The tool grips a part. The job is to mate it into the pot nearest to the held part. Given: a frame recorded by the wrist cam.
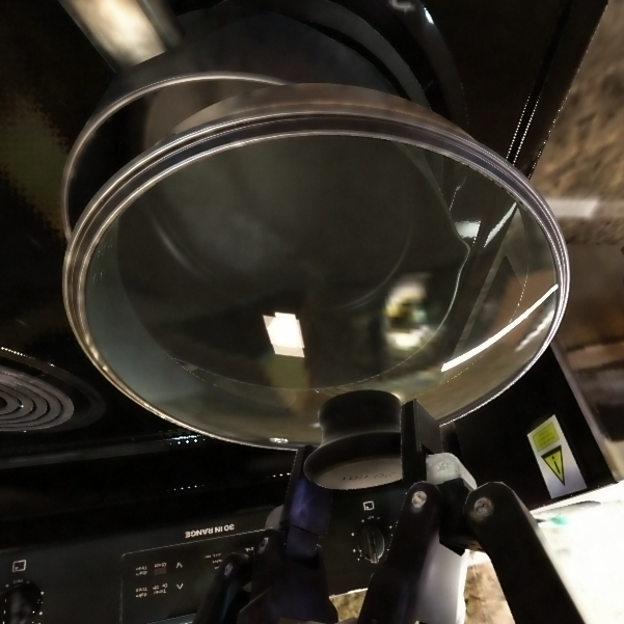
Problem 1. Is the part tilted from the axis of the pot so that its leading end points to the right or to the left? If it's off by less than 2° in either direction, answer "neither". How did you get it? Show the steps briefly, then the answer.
Leading end at x=350, y=330
50 mm back along its center line: x=360, y=408
If it were straight, that would be at x=361, y=408
The difference has a component of 1.1 px to the left
At about 2.07 px/mm, that's 1.1 / 2.07 = 0.5 mm
Its tail end leans asin(0.5 / 50) = 1° that way, so its leading end points to the right
Answer: neither

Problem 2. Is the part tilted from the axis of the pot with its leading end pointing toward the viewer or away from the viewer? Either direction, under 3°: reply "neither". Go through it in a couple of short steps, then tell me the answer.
If it were straight, the part would be seen about 48° from end-on
It's seen about 48° from end-on
Its tail end leans 48 - 48 = 0°
Answer: neither

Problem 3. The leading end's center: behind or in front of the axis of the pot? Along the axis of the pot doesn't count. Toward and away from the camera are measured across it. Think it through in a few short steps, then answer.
Leading end at x=350, y=330, pot at x=301, y=305
Gap along the axis ≈ 32.8 mm
Pushed straight in, it lands at x=344, y=289
Its miss has a component of 15.5 px toward the viewer
Scale that way ≈ 1.26 px/mm
Offset = 15.5 / 1.26 = 12.3 mm
Answer: in front

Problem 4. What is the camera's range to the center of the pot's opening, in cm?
20.5 cm
